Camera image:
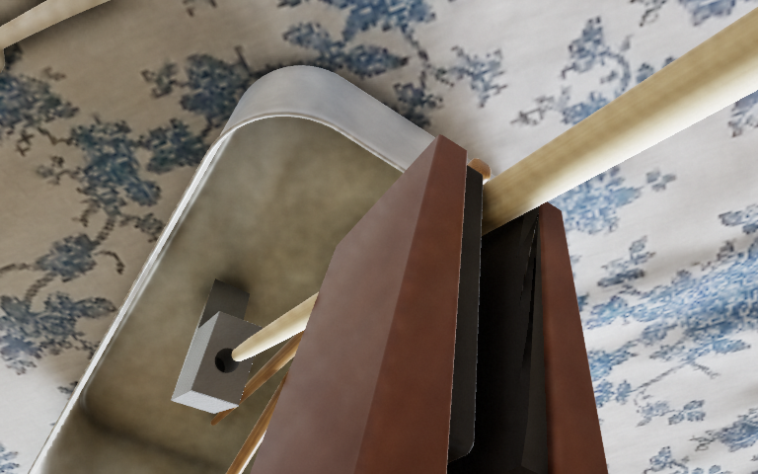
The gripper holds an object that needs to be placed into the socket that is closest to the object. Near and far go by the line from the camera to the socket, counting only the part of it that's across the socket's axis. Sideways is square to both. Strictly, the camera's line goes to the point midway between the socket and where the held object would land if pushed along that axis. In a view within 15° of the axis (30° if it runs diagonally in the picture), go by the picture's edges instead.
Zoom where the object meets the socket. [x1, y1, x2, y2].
[170, 310, 280, 420]
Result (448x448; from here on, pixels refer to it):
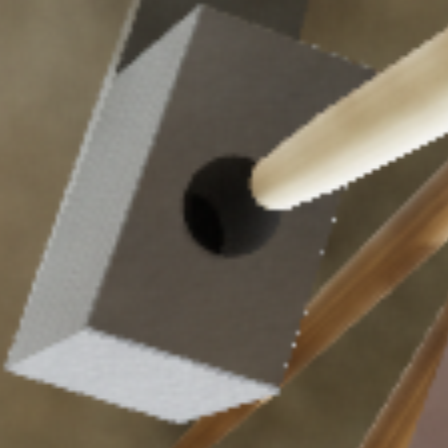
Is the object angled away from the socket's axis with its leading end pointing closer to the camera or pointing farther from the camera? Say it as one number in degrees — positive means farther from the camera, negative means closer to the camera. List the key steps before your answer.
Leading end at (273, 185)
30 mm back along its center line: (404, 106)
If it were straight, that would be at (413, 107)
The difference has a component of 7.2 px closer to the camera
At about 15.56 px/mm, that's 7.2 / 15.56 = 0.5 mm
Its tail end leans asin(0.5 / 30) = 1° that way, so its leading end points farther from the camera
=> 1
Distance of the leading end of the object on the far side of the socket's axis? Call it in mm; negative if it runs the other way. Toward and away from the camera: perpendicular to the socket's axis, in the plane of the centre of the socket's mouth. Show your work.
Leading end at (273, 185), socket at (233, 205)
Gap along the axis ≈ 20.7 mm
Pushed straight in, it lands at (198, 226)
Its miss has a component of 40.2 px closer to the camera
Scale that way ≈ 12.73 px/mm
Offset = 40.2 / 12.73 = 3.2 mm
=> -3.2
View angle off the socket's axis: 17 degrees
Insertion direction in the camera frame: [-0.49, 0.32, 0.81]
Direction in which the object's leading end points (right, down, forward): [-0.47, 0.33, 0.82]
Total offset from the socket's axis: 3.2 mm
